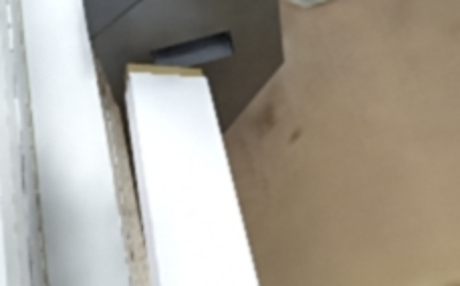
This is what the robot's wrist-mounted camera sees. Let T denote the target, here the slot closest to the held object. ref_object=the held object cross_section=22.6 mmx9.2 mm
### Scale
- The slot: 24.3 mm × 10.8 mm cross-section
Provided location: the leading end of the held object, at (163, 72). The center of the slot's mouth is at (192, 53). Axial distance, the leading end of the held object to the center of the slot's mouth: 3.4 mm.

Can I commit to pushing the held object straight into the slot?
No. Tilt the held object's rear end 9 degrees to the far side, pivoting on its leading end. Twist it 23 degrees counterclockwise, as seen from its rear end. Shift the held object 9.9 mm right and 1.1 mm to the near side. Then guide it straight in.
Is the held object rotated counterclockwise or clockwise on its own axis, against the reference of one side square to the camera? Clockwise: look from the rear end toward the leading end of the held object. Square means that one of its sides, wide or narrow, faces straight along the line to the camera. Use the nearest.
Clockwise
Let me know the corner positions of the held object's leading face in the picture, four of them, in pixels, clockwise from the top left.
(126, 62), (201, 68), (197, 80), (124, 75)
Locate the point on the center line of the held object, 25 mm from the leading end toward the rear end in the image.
(174, 130)
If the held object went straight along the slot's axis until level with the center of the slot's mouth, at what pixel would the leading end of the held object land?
(161, 63)
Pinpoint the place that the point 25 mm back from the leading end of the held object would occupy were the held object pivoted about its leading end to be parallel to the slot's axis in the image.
(178, 138)
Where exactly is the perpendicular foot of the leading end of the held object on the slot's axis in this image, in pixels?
(194, 61)
